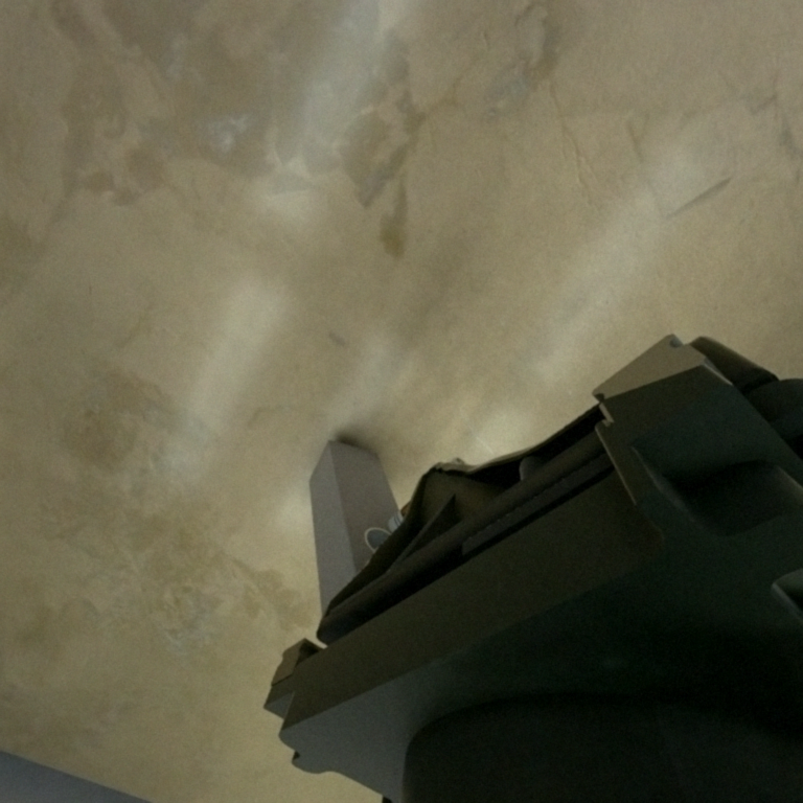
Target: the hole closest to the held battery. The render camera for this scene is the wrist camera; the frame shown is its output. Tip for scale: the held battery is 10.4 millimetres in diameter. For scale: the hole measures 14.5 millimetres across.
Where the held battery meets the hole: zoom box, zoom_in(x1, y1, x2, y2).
zoom_in(320, 480, 430, 590)
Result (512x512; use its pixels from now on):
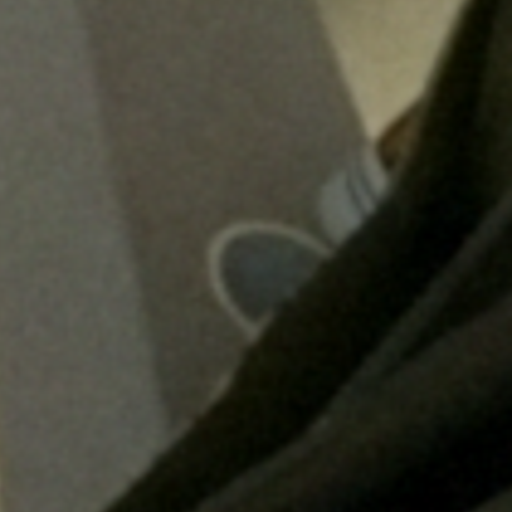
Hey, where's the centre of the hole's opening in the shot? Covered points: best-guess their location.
[290, 289]
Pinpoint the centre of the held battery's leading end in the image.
[357, 233]
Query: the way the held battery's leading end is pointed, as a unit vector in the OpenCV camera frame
[-0.65, 0.71, 0.27]
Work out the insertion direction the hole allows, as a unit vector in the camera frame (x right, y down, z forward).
[-0.45, 0.85, 0.29]
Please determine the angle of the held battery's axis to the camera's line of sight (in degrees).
60
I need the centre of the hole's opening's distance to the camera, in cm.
16.9 cm
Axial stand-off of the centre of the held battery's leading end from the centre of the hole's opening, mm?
4.7 mm
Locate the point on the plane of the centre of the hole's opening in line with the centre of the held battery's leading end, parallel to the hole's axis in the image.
[335, 270]
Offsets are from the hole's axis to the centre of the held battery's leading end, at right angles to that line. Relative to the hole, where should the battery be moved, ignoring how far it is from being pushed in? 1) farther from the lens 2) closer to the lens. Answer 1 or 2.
2
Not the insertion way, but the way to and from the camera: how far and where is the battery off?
6.1 mm too far from the camera
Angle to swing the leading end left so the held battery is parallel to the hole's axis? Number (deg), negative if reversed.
-14
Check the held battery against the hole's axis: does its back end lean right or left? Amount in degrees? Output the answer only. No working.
14 deg right
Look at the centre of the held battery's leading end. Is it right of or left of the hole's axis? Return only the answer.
right
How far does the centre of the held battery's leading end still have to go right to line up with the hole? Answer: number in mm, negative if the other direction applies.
-2.7
